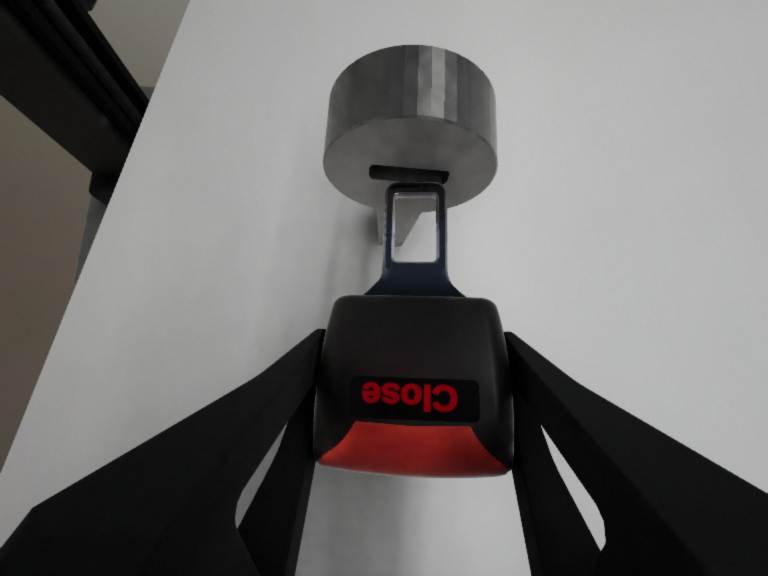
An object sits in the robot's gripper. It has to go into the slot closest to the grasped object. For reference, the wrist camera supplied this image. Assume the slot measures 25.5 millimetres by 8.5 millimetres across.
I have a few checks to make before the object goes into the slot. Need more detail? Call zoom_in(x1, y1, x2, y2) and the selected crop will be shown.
zoom_in(230, 70, 580, 420)
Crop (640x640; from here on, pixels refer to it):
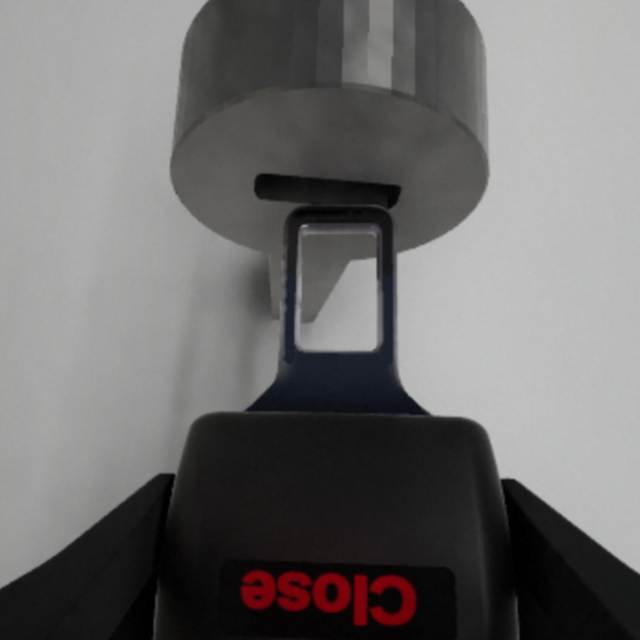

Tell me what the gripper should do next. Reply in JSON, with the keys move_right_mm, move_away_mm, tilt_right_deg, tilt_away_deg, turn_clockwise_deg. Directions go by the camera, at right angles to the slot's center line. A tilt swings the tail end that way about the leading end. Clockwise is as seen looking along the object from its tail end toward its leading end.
{"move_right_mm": -2.5, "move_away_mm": -3.4, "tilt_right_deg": -1, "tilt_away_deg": 3, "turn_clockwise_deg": 8}

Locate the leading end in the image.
(340, 207)

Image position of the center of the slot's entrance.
(326, 192)

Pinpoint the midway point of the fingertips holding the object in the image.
(333, 504)

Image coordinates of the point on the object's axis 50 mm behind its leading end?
(335, 481)

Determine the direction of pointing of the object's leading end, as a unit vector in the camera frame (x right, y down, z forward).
[0.04, -0.95, 0.31]

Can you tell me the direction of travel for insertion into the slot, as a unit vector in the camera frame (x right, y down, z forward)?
[0.05, -0.96, 0.26]

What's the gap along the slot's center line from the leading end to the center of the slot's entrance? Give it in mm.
0.9 mm

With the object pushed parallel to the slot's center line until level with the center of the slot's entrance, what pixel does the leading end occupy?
(340, 203)

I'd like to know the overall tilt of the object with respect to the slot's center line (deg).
3 deg
